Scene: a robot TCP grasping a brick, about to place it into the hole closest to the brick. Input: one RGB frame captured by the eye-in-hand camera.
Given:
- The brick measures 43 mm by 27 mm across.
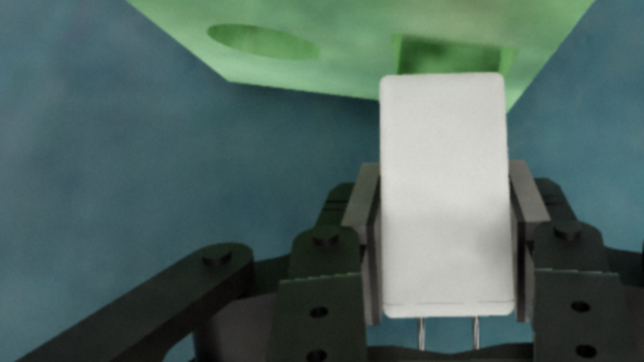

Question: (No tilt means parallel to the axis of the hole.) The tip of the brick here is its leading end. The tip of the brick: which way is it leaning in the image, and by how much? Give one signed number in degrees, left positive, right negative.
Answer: 9°

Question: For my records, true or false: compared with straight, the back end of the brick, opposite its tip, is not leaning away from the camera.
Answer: False

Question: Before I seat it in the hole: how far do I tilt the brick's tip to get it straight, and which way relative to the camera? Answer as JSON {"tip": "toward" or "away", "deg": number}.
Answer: {"tip": "away", "deg": 4}

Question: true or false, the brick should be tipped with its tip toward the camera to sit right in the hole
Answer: false

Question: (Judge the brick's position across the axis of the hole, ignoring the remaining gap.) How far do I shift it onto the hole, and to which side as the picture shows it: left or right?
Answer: 1.6 mm to the right

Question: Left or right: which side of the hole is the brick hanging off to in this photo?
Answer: left
